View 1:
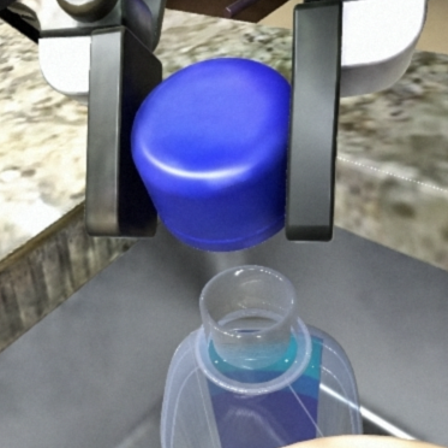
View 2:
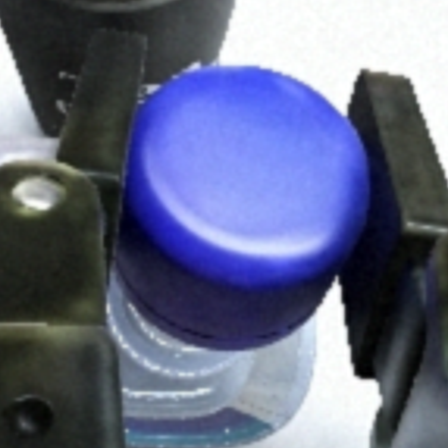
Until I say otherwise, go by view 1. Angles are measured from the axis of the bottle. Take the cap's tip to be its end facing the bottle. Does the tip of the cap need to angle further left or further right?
Further left

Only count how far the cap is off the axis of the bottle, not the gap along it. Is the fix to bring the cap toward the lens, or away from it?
Away from the lens, 2.2 mm.

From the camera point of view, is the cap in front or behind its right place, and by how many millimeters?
In front, 2.2 mm

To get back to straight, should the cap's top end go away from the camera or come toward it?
Away

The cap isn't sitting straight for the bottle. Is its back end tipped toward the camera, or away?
Toward

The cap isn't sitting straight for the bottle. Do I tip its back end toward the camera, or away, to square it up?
Away

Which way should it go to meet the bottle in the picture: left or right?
Right

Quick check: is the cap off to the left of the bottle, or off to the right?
It's off to the left.
